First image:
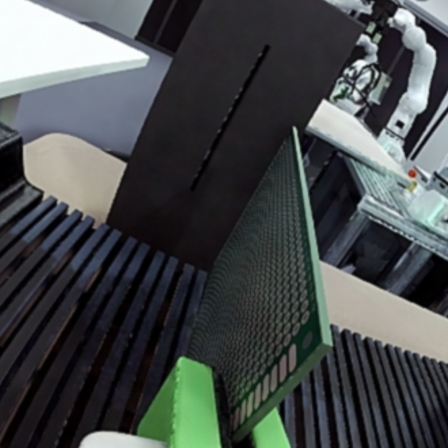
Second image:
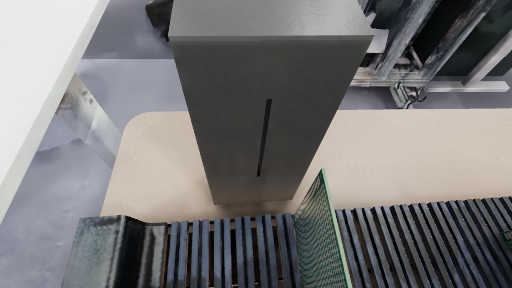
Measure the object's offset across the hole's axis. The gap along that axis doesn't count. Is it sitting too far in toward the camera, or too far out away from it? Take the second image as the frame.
Too far out away from it
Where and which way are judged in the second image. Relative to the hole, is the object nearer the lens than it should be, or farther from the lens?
Farther
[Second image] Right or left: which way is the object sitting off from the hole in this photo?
right
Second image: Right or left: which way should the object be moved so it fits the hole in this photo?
left
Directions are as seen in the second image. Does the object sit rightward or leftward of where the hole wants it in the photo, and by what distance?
Rightward, 20 mm
